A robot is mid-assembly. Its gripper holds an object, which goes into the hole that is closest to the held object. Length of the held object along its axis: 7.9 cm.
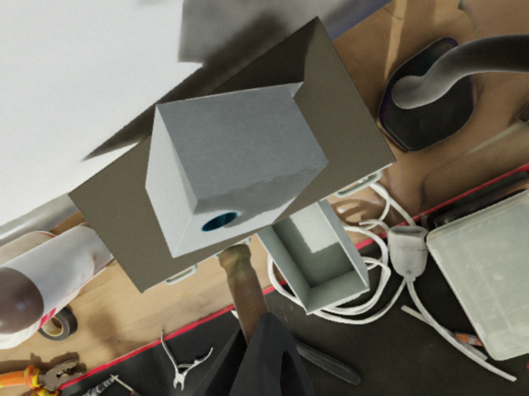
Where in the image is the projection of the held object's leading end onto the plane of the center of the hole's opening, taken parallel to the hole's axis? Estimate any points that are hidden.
(222, 226)
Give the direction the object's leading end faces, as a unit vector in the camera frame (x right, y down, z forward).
[-0.37, -0.83, 0.41]
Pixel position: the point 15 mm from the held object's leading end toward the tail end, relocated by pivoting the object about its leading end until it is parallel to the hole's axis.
(246, 282)
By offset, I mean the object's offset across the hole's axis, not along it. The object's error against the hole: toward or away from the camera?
Away
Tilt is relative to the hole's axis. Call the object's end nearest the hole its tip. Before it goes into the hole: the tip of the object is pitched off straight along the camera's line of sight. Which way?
Away from the lens
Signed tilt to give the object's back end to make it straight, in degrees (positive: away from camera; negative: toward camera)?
+8°
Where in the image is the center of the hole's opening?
(219, 221)
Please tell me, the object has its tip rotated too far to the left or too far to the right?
Too far to the right.
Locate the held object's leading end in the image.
(232, 249)
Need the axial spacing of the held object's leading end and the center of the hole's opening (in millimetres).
10.9
